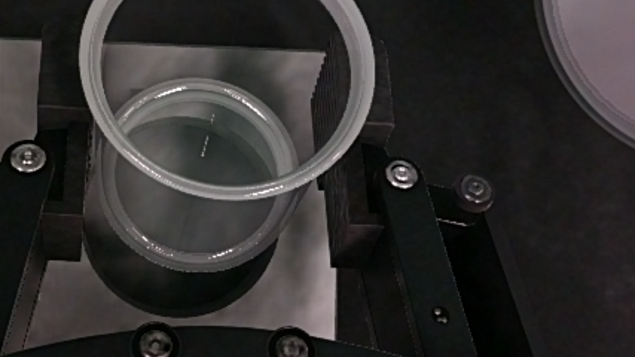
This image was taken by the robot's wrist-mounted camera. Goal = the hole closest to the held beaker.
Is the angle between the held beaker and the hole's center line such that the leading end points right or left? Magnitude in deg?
1.4 degrees left
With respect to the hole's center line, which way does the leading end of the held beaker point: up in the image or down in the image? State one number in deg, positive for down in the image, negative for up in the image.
16.9
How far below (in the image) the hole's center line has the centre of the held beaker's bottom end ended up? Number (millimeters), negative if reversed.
-7.3
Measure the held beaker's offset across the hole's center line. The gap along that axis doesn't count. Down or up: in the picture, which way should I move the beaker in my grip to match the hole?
down
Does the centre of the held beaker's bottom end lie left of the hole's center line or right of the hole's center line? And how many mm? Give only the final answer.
2.4 mm right
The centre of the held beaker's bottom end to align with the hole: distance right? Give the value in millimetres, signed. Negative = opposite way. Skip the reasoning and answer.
-2.4
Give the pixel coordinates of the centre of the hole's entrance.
(180, 216)
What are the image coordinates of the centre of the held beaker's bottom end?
(196, 176)
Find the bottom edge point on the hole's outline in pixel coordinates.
(180, 318)
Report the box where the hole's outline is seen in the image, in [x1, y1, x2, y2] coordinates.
[79, 116, 280, 318]
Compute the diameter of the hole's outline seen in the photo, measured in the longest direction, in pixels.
202
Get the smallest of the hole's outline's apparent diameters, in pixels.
200
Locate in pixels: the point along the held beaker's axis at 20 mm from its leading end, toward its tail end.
(208, 134)
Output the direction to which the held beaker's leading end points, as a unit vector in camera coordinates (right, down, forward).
[-0.10, 0.33, 0.94]
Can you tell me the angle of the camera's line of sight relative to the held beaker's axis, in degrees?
19.9
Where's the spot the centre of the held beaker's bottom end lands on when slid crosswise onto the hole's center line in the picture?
(183, 216)
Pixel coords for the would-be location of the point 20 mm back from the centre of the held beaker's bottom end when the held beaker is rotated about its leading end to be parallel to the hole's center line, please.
(205, 171)
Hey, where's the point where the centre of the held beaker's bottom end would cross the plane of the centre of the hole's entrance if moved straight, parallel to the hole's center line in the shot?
(193, 177)
